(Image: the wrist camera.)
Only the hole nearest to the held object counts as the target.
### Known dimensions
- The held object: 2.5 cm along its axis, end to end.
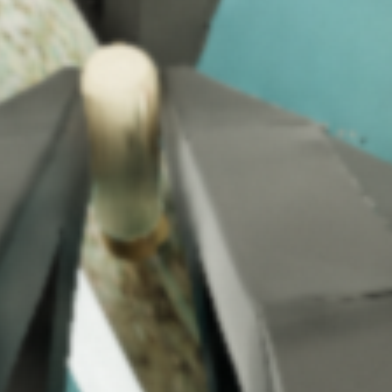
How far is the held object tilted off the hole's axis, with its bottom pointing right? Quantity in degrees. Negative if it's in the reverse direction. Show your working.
Bottom at (128, 219)
20 mm back along its center line: (120, 95)
If it were straight, that would be at (109, 107)
The difference has a component of 13.3 px right
At about 9.58 px/mm, that's 13.3 / 9.58 = 1.4 mm
Its back end leans asin(1.4 / 20) = 4° that way, so its bottom points left
So: -4
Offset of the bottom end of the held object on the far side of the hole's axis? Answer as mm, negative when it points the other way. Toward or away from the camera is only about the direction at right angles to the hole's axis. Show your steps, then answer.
Bottom at (128, 219), hole at (135, 229)
Gap along the axis ≈ 5.7 mm
Pushed straight in, it lands at (133, 248)
Its miss has a component of 17.6 px closer to the camera
Scale that way ≈ 7.38 px/mm
Offset = 17.6 / 7.38 = 2.4 mm
So: -2.4
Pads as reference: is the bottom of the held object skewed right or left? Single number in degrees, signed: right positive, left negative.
0
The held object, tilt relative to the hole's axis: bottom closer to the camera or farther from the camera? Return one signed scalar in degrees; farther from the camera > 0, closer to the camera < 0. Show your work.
Bottom at (128, 219)
20 mm back along its center line: (120, 95)
If it were straight, that would be at (109, 107)
The difference has a component of 11.3 px farther from the camera
At about 7.53 px/mm, that's 11.3 / 7.53 = 1.5 mm
Its back end leans asin(1.5 / 20) = 4° that way, so its bottom points closer to the camera
So: -4
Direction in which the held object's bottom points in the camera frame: [0.05, 0.80, 0.60]
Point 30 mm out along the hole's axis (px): (108, 62)
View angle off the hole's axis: 34°
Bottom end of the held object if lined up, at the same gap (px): (130, 201)
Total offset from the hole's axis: 2.5 mm
